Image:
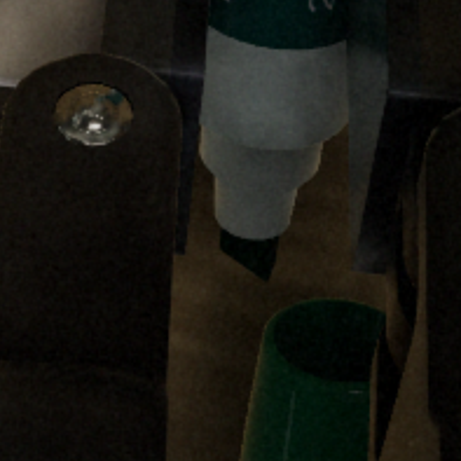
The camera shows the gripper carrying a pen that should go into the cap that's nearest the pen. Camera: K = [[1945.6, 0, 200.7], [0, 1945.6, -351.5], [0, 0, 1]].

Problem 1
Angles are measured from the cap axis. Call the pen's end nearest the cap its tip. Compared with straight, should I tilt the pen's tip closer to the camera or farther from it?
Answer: Closer to the camera.
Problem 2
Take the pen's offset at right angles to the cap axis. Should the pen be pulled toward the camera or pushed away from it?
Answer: pushed
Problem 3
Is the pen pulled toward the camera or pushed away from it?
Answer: pulled
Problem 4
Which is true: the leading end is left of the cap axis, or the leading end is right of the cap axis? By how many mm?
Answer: left, 8.9 mm
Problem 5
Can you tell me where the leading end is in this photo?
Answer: [256, 267]
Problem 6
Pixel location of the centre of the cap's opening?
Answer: [341, 340]
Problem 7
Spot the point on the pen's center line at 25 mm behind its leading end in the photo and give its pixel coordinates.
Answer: [283, 47]
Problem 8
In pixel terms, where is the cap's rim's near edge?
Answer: [339, 381]
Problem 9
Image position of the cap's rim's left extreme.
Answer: [273, 332]
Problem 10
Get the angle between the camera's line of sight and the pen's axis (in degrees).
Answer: 50 degrees
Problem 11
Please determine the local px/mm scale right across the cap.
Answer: 10.2
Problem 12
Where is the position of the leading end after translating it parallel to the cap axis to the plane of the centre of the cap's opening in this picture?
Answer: [248, 358]
